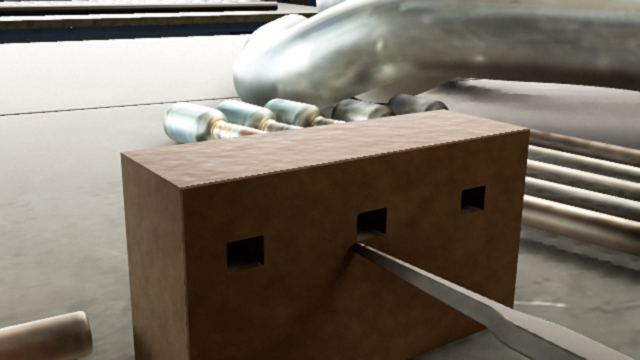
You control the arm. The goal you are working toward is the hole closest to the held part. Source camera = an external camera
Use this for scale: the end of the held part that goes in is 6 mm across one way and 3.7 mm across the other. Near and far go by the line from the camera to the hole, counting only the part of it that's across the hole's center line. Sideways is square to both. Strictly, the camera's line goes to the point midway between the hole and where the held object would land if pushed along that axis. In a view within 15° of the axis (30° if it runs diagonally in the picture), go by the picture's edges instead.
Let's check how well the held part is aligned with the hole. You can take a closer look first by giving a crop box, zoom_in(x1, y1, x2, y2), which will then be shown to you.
zoom_in(300, 170, 460, 330)
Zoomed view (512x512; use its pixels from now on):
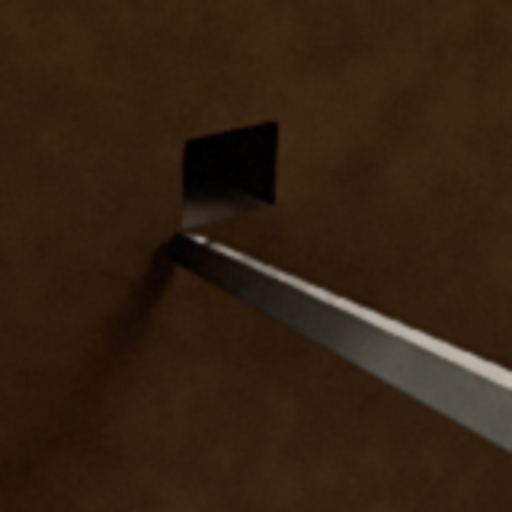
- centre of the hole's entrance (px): x=230, y=173
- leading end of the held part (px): x=179, y=245
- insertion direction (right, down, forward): [-0.57, -0.24, 0.79]
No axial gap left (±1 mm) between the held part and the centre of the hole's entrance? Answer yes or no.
yes
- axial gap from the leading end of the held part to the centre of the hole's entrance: 0.6 mm
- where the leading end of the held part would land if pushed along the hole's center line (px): x=174, y=242
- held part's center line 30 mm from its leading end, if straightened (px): x=426, y=371
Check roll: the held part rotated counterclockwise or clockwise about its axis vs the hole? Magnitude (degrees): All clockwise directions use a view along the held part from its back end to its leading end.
clockwise, 20.6 degrees
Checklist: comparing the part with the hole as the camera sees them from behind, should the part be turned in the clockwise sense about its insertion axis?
No
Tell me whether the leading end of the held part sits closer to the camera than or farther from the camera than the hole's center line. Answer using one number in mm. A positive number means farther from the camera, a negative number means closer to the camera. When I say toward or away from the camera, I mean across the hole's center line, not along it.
-2.4
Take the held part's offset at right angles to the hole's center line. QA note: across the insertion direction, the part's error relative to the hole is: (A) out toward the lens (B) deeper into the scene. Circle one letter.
A
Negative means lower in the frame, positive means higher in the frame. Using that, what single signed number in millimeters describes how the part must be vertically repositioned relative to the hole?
+7.3 mm
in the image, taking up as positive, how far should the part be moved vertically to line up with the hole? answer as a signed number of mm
+7.3 mm
